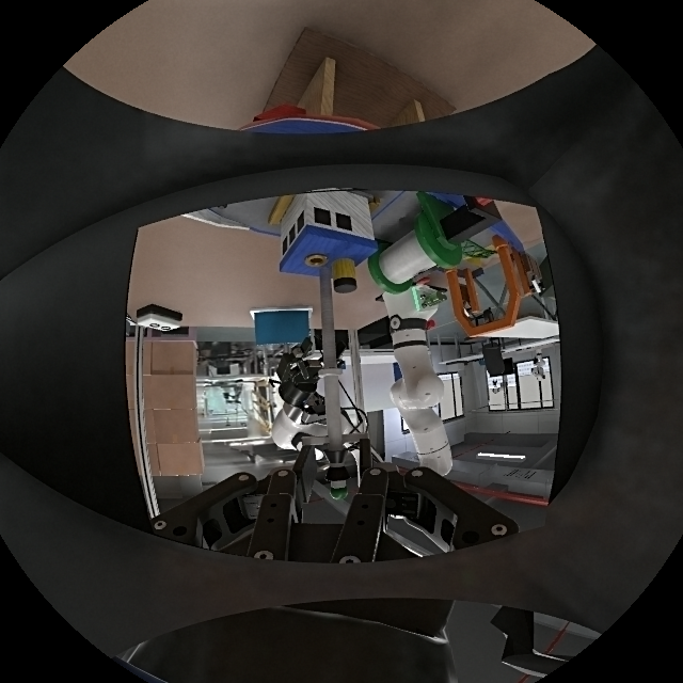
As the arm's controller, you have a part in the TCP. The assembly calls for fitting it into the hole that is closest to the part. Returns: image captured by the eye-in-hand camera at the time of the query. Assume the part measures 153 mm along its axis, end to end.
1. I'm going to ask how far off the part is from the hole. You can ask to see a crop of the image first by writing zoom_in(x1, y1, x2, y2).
zoom_in(270, 220, 380, 330)
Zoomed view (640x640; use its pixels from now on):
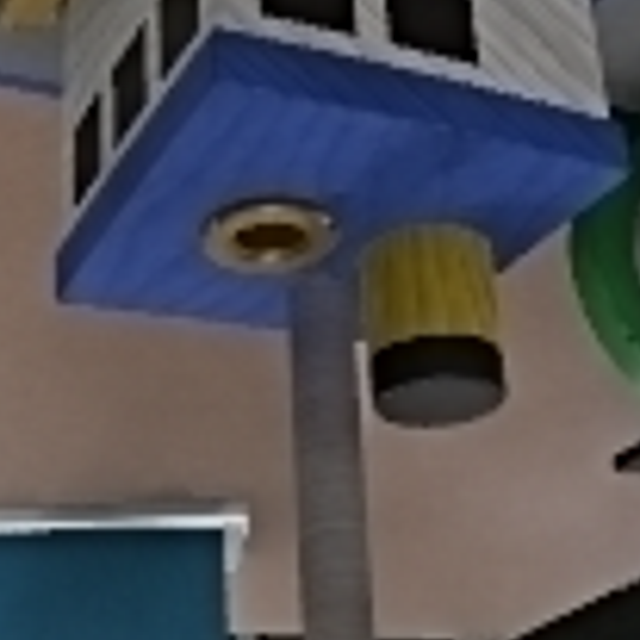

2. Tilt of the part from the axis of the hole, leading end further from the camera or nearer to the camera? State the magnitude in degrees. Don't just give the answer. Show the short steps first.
If it were straight, the part would be seen about 64° from end-on
It's seen about 59° from end-on
Its tail end leans 64 - 59 = 5° nearer to the camera, so its leading end points further from the camera
Answer: Further, 5 degrees

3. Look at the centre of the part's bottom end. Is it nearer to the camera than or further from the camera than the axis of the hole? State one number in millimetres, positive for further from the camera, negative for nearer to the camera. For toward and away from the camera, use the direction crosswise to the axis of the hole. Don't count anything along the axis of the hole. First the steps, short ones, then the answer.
Leading end at (319, 279), hole at (270, 243)
Gap along the axis ≈ 5.4 mm
Pushed straight in, it lands at (316, 241)
Its miss has a component of 1.2 px further from the camera
Scale that way ≈ 3.75 px/mm
Offset = 1.2 / 3.75 = 0.3 mm
Answer: 0.3

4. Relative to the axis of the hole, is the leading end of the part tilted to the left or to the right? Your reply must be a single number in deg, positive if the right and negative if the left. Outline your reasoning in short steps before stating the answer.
Leading end at (319, 279)
30 mm back along its center line: (331, 506)
If it were straight, that would be at (336, 514)
The difference has a component of 5.0 px to the left
At about 8.77 px/mm, that's 5.0 / 8.77 = 0.6 mm
Its tail end leans asin(0.6 / 30) = 1° that way, so its leading end points to the right
Answer: 1

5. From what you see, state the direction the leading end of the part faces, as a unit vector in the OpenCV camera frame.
[-0.07, -0.96, 0.27]

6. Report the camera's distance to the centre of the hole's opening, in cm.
19.5 cm
